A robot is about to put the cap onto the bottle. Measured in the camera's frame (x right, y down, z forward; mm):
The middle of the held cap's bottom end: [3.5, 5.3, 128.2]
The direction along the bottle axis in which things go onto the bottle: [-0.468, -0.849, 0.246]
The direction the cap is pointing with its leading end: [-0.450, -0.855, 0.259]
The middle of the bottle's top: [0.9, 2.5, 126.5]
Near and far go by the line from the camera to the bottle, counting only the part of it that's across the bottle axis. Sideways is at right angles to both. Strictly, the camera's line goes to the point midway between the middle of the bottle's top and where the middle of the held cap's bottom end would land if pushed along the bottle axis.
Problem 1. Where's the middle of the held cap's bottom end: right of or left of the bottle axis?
Right

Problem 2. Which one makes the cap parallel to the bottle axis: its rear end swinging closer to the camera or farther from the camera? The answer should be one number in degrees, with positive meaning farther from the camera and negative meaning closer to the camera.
+1

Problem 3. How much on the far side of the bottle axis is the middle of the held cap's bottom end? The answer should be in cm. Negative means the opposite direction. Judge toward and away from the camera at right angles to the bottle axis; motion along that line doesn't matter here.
+0.3

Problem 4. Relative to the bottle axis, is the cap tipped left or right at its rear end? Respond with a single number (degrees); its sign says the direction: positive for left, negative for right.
+1
